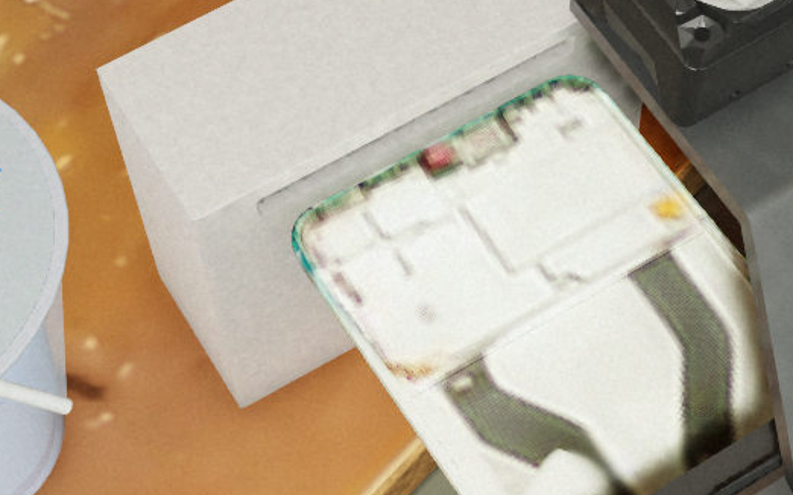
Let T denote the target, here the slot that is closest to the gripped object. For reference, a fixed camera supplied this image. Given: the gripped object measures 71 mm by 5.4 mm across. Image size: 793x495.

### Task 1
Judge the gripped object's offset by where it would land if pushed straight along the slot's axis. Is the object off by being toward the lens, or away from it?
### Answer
Away from the lens, 9.0 mm.
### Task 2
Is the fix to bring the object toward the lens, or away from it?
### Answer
Toward the lens, 9.0 mm.
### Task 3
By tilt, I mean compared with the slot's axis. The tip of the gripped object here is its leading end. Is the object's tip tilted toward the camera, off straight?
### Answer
No.
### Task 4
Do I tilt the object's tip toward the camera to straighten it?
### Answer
Yes.
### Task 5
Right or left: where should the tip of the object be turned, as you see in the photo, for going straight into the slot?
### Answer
right
